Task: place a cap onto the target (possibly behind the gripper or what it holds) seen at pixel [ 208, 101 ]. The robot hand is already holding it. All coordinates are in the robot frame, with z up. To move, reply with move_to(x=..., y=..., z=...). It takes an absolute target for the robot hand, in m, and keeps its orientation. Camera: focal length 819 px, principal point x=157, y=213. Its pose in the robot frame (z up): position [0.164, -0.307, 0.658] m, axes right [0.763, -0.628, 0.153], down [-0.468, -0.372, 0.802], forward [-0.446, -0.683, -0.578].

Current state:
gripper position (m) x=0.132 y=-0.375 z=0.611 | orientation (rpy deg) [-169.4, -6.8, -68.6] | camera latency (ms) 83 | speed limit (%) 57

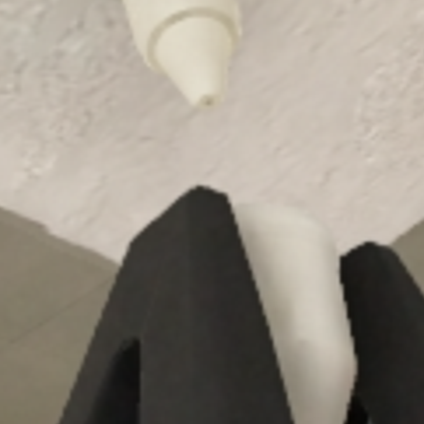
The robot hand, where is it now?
x=0.132 y=-0.375 z=0.611

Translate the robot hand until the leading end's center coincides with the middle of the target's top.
move_to(x=0.135, y=-0.370, z=0.593)
